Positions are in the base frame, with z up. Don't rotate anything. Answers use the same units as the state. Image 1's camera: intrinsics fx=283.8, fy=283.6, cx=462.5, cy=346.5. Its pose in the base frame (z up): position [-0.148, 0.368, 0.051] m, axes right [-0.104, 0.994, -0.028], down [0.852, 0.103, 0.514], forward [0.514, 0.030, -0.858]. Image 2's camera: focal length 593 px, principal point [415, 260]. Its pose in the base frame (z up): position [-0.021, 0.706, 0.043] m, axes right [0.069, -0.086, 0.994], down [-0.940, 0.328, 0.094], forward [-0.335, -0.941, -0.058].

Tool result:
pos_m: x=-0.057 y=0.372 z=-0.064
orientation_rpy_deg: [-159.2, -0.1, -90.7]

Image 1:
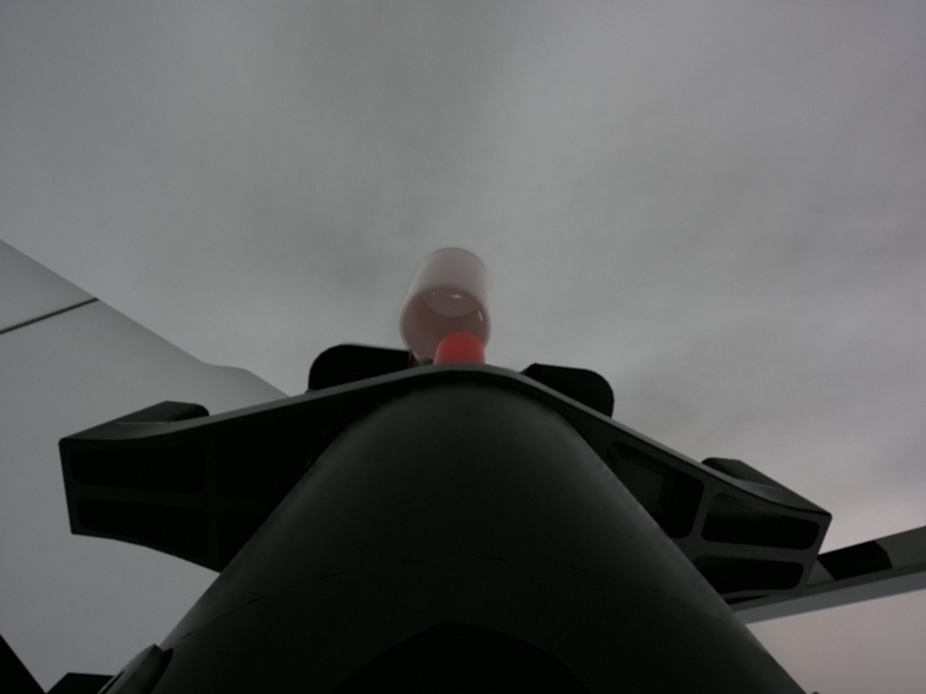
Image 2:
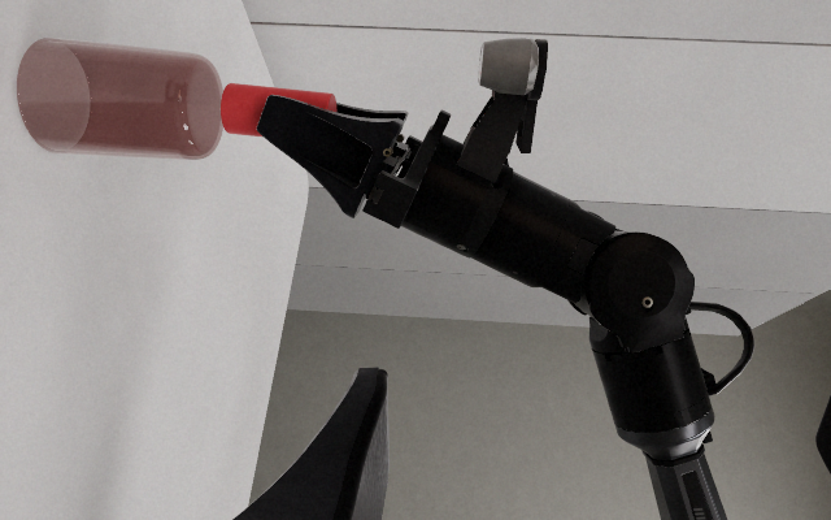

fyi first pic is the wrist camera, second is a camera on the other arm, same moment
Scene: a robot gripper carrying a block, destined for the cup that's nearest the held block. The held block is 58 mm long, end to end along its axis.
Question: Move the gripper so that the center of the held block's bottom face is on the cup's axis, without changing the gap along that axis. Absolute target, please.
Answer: x=-0.059 y=0.361 z=-0.064
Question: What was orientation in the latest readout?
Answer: [-159.2, -0.1, -90.7]
